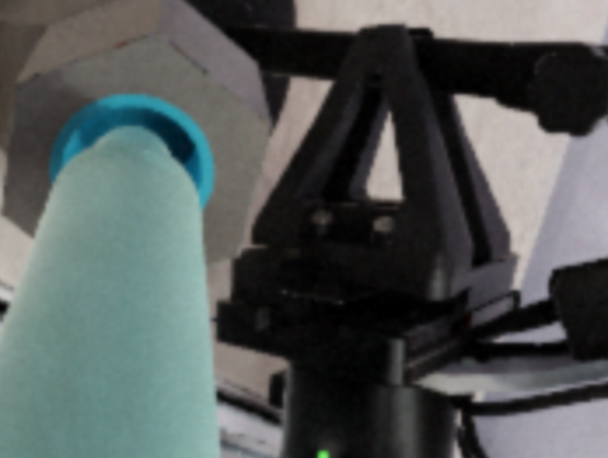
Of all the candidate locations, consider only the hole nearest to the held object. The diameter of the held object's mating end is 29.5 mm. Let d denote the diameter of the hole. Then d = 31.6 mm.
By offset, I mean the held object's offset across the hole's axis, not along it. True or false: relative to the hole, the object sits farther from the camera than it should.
False

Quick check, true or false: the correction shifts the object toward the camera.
False

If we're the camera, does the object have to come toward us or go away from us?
away from us
